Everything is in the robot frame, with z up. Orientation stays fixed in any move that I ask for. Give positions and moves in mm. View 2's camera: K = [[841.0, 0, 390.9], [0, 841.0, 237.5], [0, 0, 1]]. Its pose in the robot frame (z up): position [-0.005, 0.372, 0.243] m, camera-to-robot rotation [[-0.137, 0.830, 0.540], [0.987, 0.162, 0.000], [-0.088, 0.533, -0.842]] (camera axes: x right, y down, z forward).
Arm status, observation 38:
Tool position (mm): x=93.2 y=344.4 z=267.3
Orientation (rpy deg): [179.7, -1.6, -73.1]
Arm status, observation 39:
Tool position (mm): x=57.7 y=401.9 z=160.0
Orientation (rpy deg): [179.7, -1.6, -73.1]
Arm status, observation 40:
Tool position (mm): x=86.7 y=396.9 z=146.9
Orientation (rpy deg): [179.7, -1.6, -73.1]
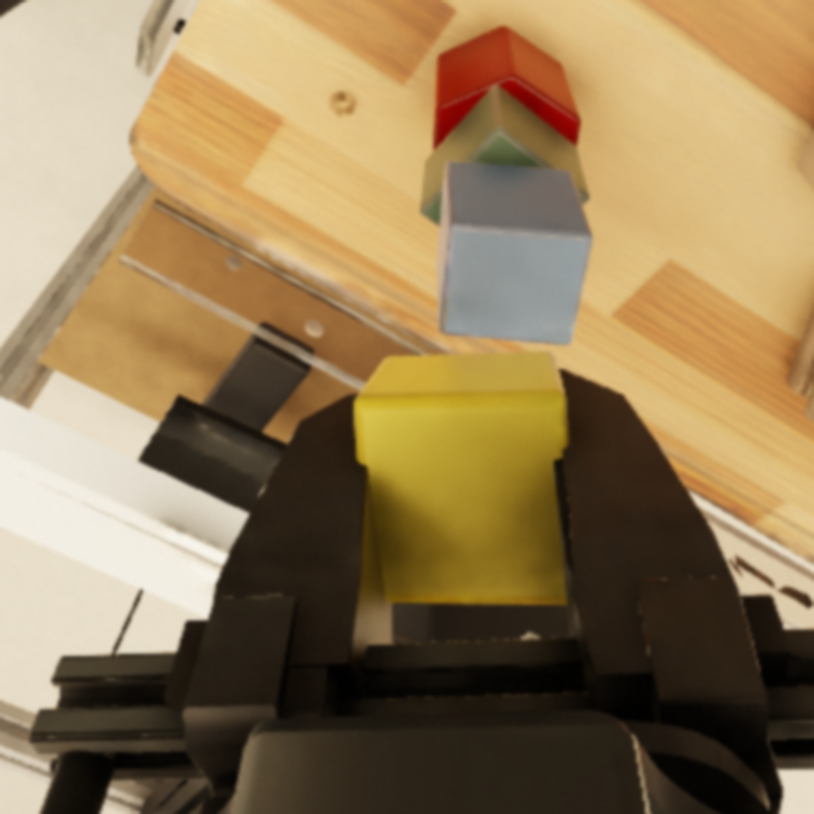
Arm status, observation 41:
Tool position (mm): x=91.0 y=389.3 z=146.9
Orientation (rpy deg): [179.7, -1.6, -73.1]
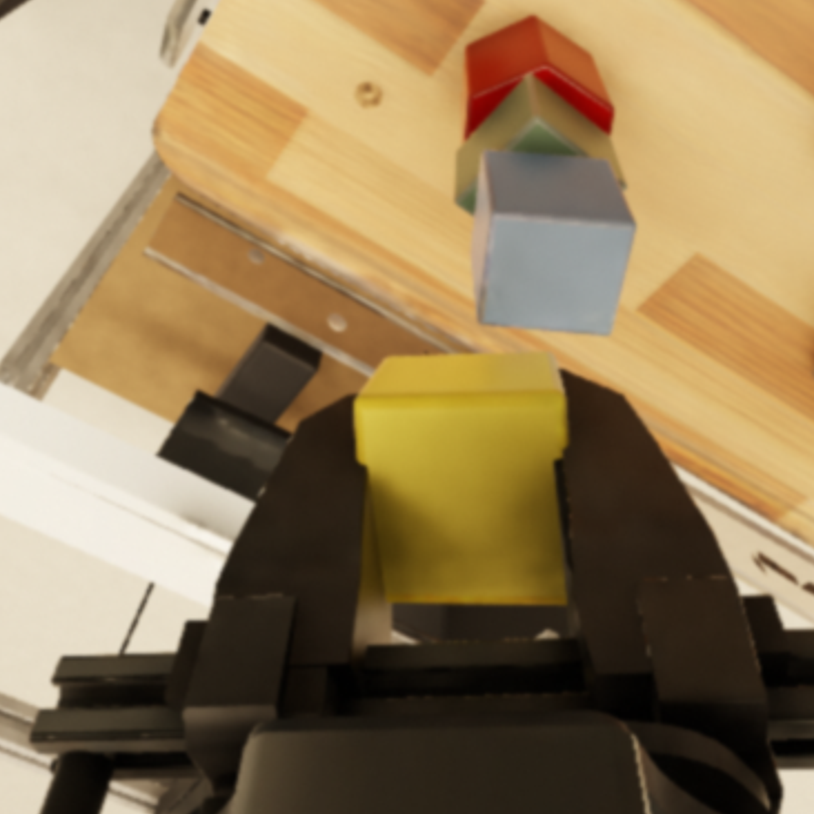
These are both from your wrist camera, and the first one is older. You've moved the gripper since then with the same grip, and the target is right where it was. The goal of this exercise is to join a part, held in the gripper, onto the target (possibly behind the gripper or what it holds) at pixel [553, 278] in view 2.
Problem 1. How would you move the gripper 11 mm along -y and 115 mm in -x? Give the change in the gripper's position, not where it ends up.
x=-115.0 y=-11.0 z=0.0
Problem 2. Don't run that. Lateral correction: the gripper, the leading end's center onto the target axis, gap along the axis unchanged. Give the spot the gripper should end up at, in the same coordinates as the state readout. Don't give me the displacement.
x=84.2 y=404.7 z=146.9
